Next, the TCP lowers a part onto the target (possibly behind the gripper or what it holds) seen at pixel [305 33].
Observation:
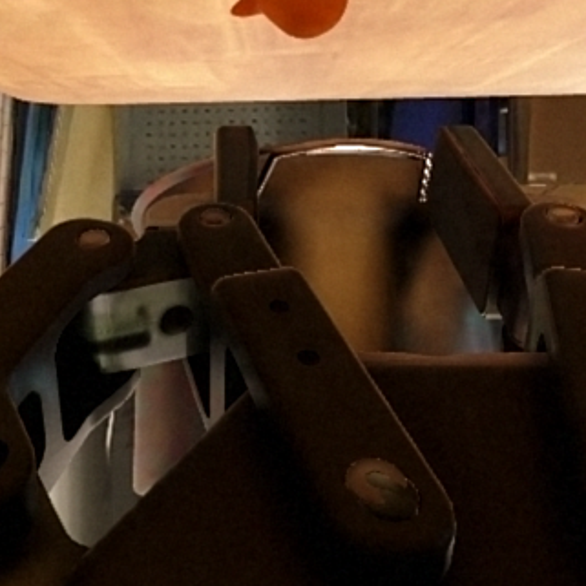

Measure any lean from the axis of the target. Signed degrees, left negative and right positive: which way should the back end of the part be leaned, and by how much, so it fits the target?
-2°
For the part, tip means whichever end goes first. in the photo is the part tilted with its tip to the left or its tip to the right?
left
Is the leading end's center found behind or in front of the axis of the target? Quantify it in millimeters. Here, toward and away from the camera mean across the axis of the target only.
Can't tell exactly from this view: probably between 3.0 mm in front and 8.0 mm behind. I'd look again from closer, or from another side.
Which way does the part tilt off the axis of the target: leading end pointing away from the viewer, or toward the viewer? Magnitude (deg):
Away, 22°
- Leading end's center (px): [310, 217]
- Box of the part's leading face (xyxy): [131, 137, 497, 271]
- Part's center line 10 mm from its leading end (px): [312, 253]
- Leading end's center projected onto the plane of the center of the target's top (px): [306, 34]
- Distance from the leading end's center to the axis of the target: 1.5 mm
